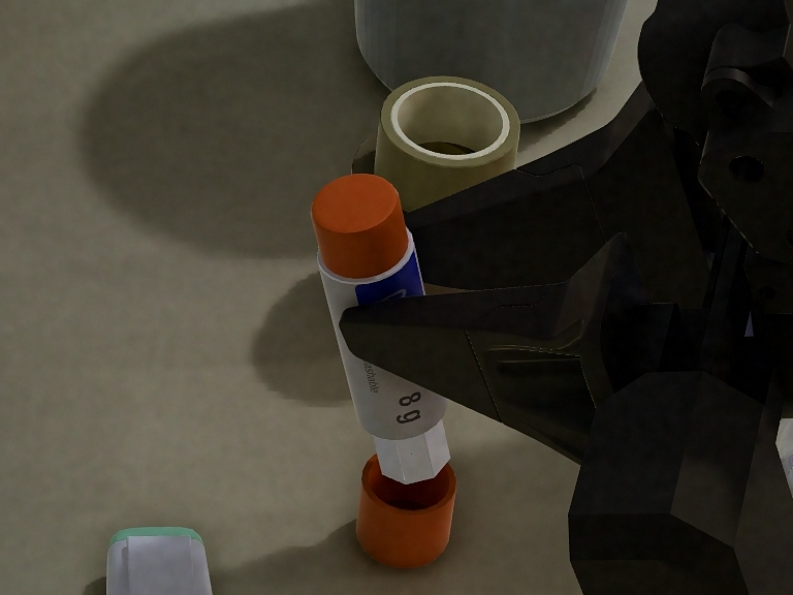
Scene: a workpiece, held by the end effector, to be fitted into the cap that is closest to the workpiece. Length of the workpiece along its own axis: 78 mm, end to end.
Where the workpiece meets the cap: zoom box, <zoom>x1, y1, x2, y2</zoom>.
<zoom>290, 330, 490, 530</zoom>
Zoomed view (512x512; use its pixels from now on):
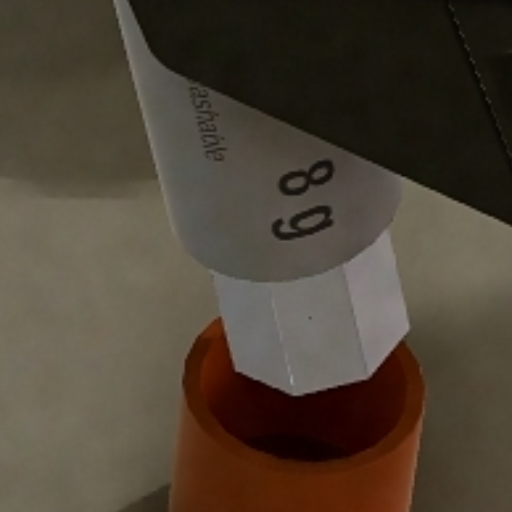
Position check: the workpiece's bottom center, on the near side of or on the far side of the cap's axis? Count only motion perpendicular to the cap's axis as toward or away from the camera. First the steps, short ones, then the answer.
Bottom at (316, 322), cap at (304, 384)
Gap along the axis ≈ 6.4 mm
Pushed straight in, it lands at (309, 372)
Its miss has a component of 12.4 px to the far side
Scale that way ≈ 8.39 px/mm
Offset = 12.4 / 8.39 = 1.5 mm
Answer: far side
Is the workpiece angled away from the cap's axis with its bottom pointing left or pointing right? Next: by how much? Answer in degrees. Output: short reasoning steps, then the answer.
Bottom at (316, 322)
20 mm back along its center line: (279, 167)
If it were straight, that would be at (336, 163)
The difference has a component of 56.1 px left
At about 11.72 px/mm, that's 56.1 / 11.72 = 4.8 mm
Its top leans asin(4.8 / 20) = 14° that way, so its bottom points right
Answer: 14 deg right
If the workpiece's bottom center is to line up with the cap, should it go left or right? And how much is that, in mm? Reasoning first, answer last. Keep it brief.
Bottom at (316, 322), cap at (304, 384)
Gap along the axis ≈ 6.4 mm
Pushed straight in, it lands at (309, 372)
Its miss has a component of 3.9 px right
Scale that way ≈ 11.38 px/mm
Offset = 3.9 / 11.38 = 0.3 mm
Answer: 0.3 mm left
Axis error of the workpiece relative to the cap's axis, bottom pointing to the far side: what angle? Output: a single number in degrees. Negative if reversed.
+2
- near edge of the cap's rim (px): (294, 461)
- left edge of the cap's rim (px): (200, 370)
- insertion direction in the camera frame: [-0.08, 0.72, 0.69]
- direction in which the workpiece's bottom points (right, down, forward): [0.16, 0.70, 0.69]
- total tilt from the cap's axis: 14 deg
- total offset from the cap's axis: 1.5 mm
